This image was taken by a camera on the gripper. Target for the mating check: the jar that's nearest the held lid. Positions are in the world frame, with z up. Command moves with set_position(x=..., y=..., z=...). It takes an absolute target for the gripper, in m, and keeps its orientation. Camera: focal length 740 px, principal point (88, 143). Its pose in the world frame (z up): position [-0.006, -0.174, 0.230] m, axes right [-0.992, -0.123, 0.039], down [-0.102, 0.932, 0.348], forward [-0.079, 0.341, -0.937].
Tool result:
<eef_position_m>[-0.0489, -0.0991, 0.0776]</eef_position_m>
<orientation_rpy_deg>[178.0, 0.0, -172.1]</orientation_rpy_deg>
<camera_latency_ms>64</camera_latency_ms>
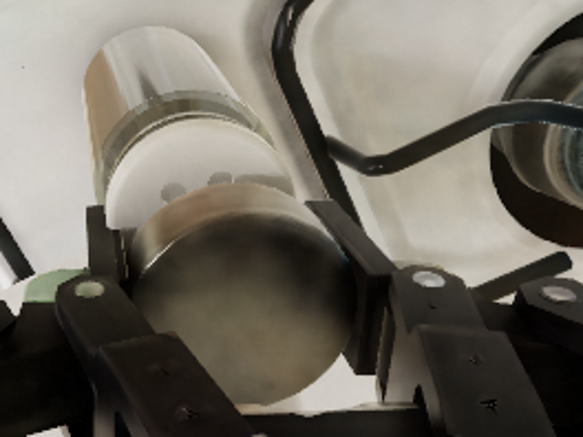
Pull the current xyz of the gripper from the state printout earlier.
[-0.0489, -0.0991, 0.0776]
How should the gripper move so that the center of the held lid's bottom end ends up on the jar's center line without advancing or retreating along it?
set_position(x=-0.0431, y=-0.1096, z=0.0776)
